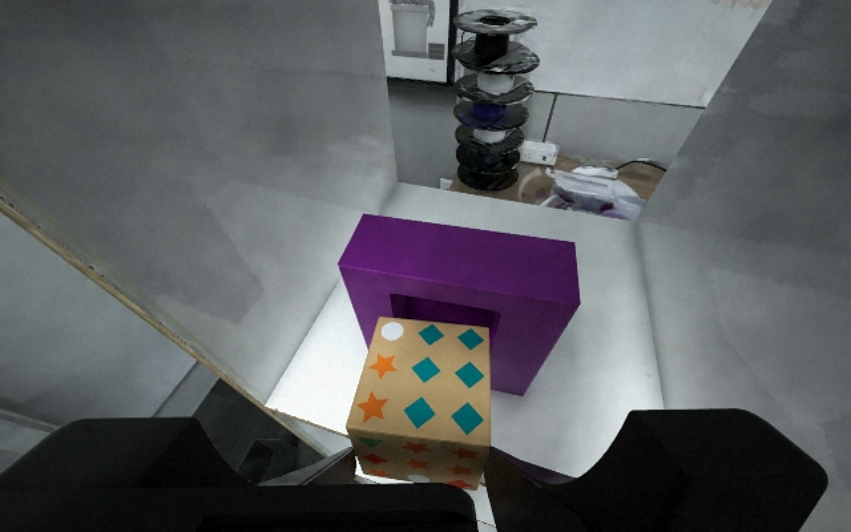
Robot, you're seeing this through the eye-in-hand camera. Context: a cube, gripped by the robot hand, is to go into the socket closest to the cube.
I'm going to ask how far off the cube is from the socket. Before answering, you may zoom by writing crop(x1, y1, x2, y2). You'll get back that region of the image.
crop(300, 270, 550, 520)
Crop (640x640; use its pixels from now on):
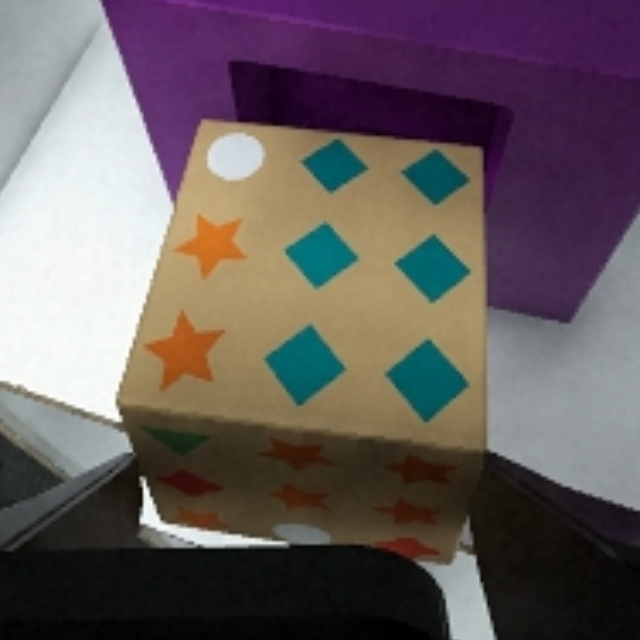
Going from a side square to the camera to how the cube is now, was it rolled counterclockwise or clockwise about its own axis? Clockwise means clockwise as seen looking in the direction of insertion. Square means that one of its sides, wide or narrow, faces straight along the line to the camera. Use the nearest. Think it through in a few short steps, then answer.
Across its leading end, its midline runs from (213, 195) to (467, 223)
Square to the camera, that would run from (212, 191) to (465, 228)
So it's rolled about 4° counterclockwise
So: counterclockwise
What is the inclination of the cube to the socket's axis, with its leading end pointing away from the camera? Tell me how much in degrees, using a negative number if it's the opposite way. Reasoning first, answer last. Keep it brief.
If it were straight, the cube would be seen about 66° from end-on
It's seen about 56° from end-on
Its tail end leans 66 - 56 = 10° closer to the camera, so its leading end points farther from the camera
So: 10
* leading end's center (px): (338, 209)
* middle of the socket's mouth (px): (364, 154)
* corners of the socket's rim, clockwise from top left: (225, 57), (517, 107), (479, 234), (250, 188)
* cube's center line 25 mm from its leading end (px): (324, 315)
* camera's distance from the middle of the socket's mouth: 20.1 cm
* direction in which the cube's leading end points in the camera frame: [0.13, -0.65, 0.75]
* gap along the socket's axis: 15.3 mm
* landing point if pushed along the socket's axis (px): (351, 149)
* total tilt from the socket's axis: 11 deg
